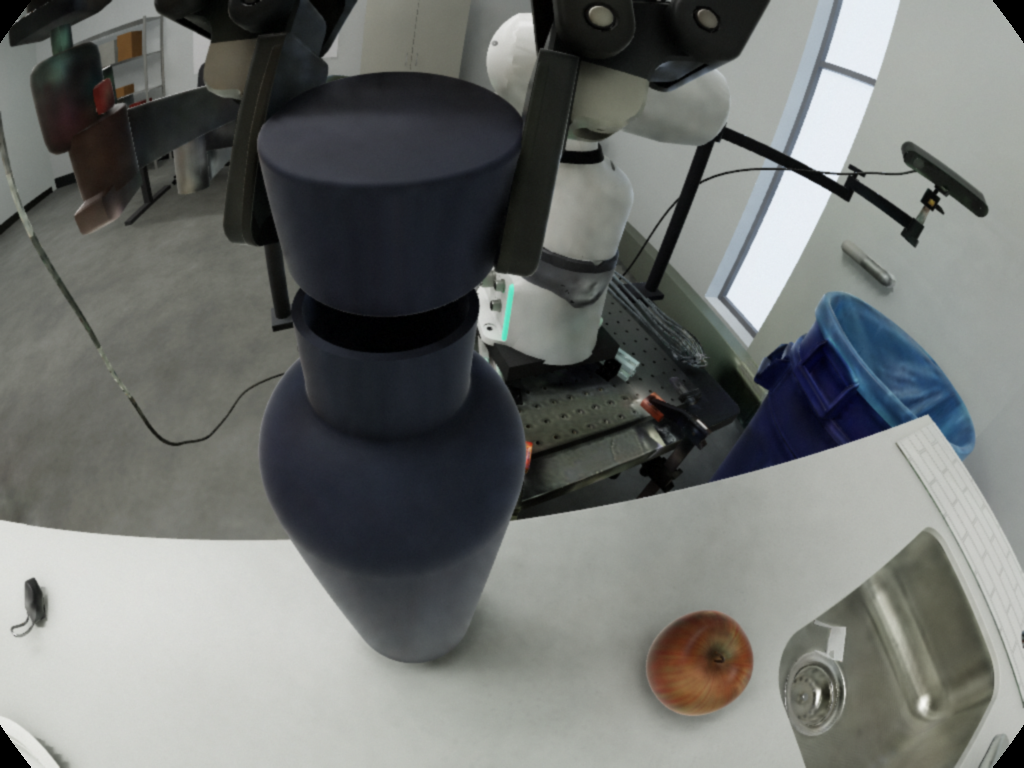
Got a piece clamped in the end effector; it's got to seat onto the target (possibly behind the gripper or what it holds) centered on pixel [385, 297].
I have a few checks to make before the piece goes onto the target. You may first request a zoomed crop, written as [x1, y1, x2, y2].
[120, 0, 490, 370]
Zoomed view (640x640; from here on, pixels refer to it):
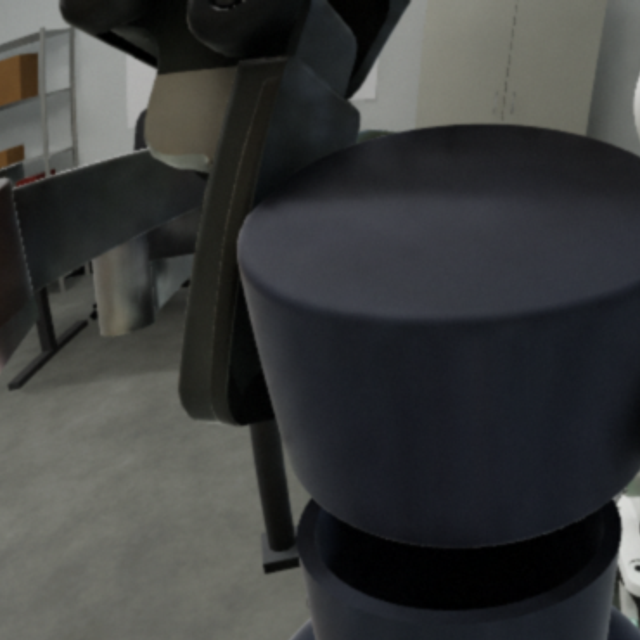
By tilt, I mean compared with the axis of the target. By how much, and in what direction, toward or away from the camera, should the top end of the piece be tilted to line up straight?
16° away from the camera
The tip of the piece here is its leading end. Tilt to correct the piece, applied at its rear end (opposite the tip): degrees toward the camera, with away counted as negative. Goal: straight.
-16°
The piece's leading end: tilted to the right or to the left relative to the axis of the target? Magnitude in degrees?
right, 2°
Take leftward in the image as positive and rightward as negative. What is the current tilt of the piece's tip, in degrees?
-2°
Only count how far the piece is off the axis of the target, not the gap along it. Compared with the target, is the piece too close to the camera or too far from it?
Too far
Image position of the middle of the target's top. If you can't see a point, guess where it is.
(459, 514)
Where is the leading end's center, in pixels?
(470, 404)
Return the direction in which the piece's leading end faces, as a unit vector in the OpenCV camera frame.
[-0.19, 0.48, 0.86]
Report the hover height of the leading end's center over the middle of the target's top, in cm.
0.94 cm
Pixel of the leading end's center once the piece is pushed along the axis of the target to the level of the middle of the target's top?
(469, 475)
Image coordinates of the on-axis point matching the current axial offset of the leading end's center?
(458, 439)
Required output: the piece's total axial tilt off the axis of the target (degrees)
16°
